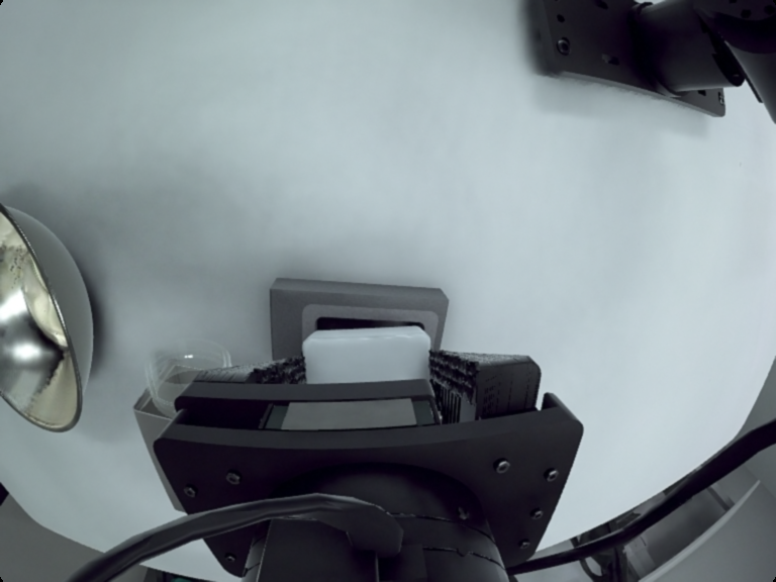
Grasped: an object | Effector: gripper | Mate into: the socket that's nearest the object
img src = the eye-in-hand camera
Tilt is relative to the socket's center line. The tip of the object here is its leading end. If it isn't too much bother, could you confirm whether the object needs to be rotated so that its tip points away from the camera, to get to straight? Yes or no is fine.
No

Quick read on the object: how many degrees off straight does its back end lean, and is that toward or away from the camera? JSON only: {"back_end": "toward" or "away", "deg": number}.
{"back_end": "toward", "deg": 19.0}

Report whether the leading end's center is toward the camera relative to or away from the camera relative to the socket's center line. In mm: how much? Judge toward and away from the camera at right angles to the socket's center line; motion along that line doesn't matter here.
away, 1.0 mm

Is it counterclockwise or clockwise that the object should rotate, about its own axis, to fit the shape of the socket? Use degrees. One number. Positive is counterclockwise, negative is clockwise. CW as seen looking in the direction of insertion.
-7.4

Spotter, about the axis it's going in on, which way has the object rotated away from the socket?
Counterclockwise
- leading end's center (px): [369, 383]
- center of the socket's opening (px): [366, 366]
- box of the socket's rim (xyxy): [314, 316, 426, 407]
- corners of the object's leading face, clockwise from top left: [310, 330], [422, 325], [425, 428], [320, 433]
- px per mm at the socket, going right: 1.7
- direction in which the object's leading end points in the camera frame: [-0.05, -0.02, 1.00]
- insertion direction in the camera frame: [-0.11, -0.34, 0.93]
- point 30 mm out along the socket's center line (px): [370, 399]
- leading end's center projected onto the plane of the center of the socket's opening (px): [368, 368]
